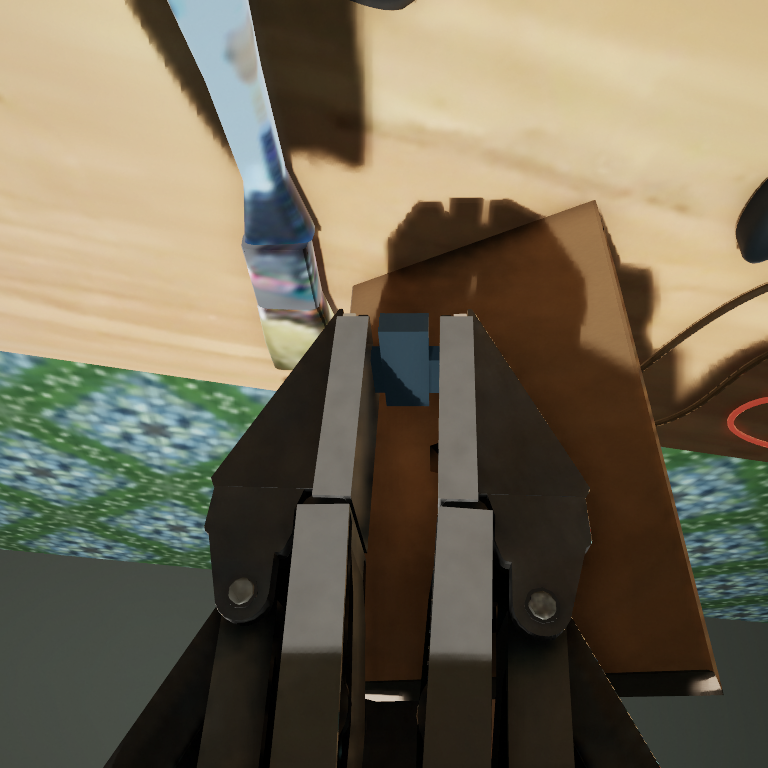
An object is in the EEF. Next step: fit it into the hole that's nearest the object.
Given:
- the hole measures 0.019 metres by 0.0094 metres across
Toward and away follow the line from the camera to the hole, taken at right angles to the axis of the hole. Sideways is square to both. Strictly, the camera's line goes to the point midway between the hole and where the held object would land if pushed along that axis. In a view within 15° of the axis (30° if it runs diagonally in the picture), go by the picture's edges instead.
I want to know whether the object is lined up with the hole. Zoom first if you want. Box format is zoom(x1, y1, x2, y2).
zoom(290, 240, 590, 540)
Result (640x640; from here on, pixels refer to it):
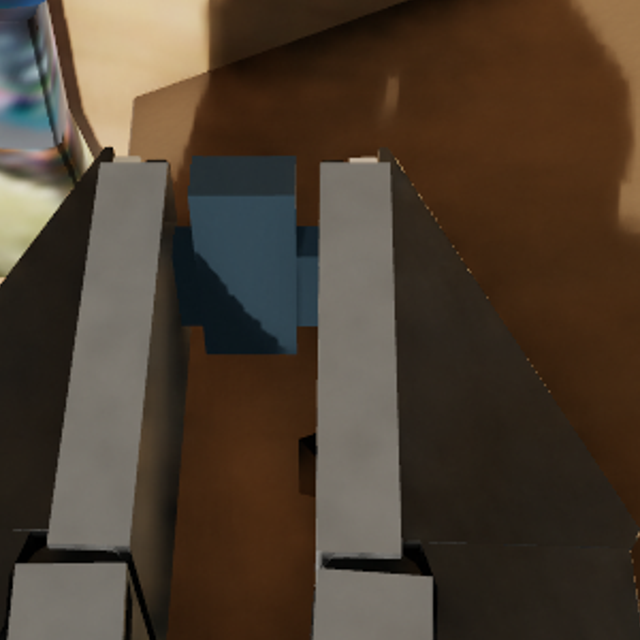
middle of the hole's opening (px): (373, 454)
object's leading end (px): (252, 333)
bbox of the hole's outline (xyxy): [298, 408, 454, 499]
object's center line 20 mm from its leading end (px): (244, 201)
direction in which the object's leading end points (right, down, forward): [0.07, 0.59, 0.80]
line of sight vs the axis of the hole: 34.1 degrees
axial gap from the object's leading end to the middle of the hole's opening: 28.3 mm
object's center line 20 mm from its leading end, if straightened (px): (152, 221)
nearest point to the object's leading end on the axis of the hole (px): (267, 332)
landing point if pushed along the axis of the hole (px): (359, 454)

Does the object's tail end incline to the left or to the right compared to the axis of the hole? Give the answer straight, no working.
right

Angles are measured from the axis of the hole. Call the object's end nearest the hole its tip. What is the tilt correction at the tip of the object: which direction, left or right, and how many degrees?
Right, 21.0°

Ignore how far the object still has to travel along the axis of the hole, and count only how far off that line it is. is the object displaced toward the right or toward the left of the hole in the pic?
toward the left

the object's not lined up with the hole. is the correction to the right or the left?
to the right

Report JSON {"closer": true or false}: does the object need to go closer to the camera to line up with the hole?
{"closer": true}
